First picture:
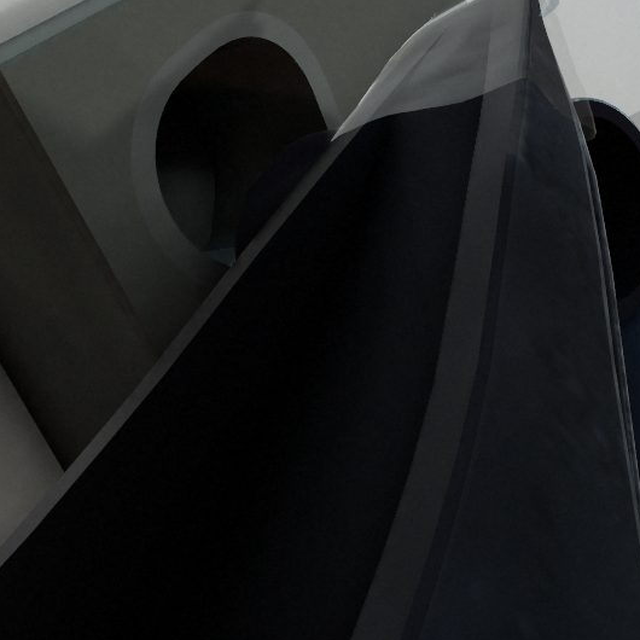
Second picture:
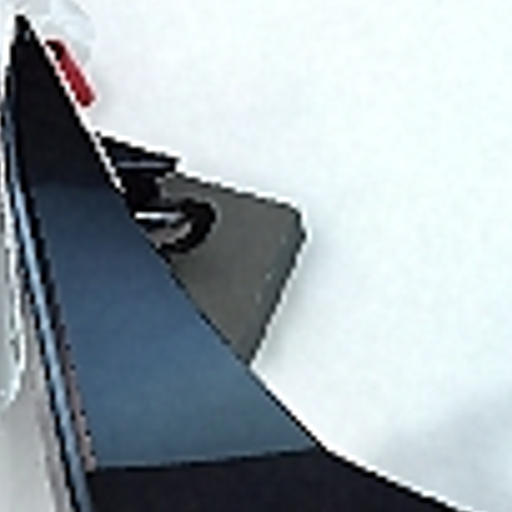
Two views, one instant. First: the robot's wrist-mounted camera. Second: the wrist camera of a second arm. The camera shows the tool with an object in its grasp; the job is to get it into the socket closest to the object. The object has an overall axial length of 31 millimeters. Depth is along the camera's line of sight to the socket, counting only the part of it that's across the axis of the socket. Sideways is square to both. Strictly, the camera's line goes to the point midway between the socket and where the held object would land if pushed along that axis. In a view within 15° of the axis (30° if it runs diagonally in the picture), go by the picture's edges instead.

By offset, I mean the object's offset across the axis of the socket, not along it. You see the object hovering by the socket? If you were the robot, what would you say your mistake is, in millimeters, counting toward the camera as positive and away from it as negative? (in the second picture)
+1.4 mm
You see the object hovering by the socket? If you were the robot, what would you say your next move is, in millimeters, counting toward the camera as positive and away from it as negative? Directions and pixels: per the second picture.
-1.4 mm
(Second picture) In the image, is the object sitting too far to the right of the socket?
No
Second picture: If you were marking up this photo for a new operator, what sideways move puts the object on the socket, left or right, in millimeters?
Right, 7.8 mm
